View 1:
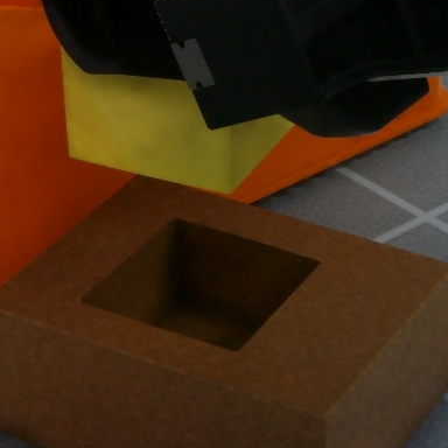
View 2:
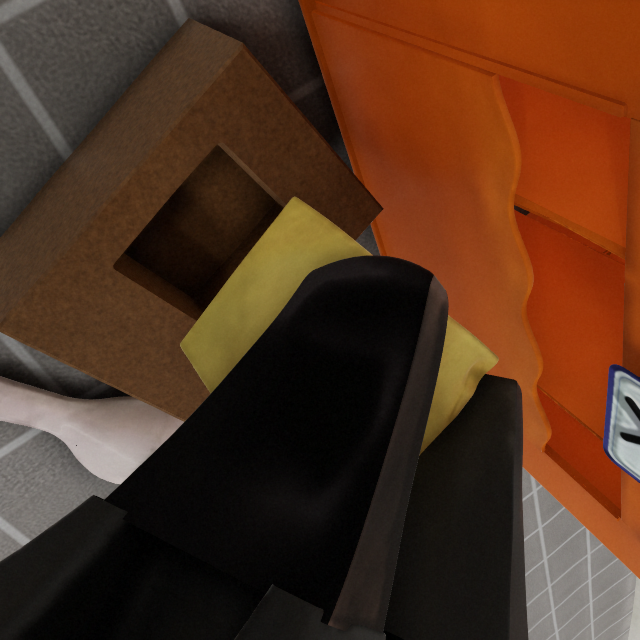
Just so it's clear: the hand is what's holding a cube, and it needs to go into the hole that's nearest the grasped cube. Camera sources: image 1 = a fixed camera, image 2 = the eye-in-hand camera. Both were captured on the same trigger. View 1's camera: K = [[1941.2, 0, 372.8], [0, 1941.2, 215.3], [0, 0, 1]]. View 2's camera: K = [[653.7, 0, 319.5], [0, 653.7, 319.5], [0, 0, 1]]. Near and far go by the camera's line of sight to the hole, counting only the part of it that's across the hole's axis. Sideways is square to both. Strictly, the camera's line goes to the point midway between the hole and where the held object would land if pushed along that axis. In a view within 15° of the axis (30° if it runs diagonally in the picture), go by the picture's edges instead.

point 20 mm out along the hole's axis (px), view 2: (258, 287)
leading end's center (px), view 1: (190, 135)
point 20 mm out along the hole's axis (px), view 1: (201, 196)
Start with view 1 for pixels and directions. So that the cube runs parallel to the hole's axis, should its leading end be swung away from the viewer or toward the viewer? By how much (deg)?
0°
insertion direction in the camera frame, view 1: [-0.03, 0.85, 0.53]
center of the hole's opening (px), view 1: (203, 281)
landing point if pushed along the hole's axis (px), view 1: (194, 278)
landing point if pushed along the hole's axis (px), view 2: (226, 240)
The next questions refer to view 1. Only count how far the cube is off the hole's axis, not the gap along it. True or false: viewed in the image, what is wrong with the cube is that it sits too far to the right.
False
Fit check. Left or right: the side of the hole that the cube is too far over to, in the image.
Left
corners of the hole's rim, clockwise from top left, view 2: (220, 139), (315, 232), (221, 338), (110, 266)
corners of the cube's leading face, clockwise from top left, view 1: (67, 159), (153, 79), (308, 112), (231, 197)
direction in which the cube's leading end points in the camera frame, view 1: [-0.01, 0.85, 0.53]
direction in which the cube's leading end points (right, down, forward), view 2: [-0.50, -0.48, 0.72]
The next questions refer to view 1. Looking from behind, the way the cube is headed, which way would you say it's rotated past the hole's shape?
Counterclockwise.
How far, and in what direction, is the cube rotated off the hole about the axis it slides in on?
4 degrees counterclockwise
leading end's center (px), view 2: (294, 309)
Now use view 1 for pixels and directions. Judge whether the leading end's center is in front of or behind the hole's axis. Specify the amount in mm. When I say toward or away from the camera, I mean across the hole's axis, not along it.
1 mm behind
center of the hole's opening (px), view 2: (221, 247)
